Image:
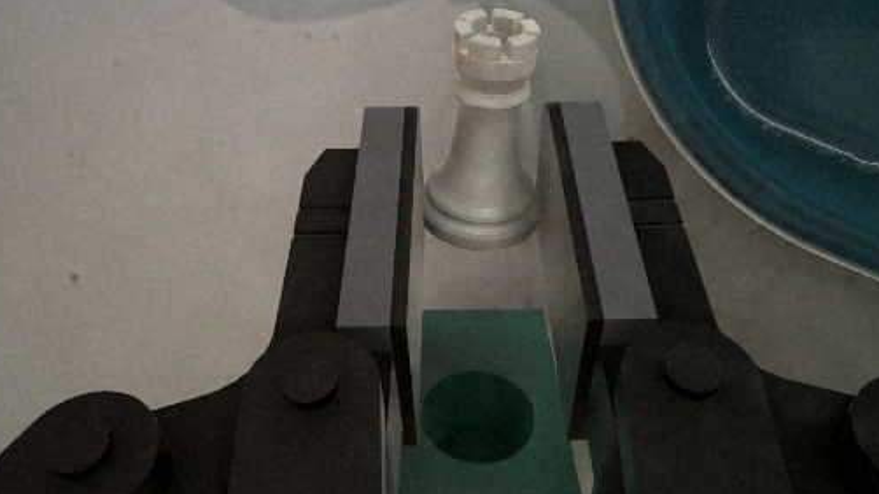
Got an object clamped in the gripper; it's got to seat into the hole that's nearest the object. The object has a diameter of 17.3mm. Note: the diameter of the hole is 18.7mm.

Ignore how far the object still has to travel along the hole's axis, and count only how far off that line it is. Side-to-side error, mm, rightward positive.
-2.7 mm

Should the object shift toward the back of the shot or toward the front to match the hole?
Toward the front

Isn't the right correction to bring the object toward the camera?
Yes

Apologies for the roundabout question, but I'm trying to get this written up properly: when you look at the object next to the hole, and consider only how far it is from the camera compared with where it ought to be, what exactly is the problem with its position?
It's too far from the camera
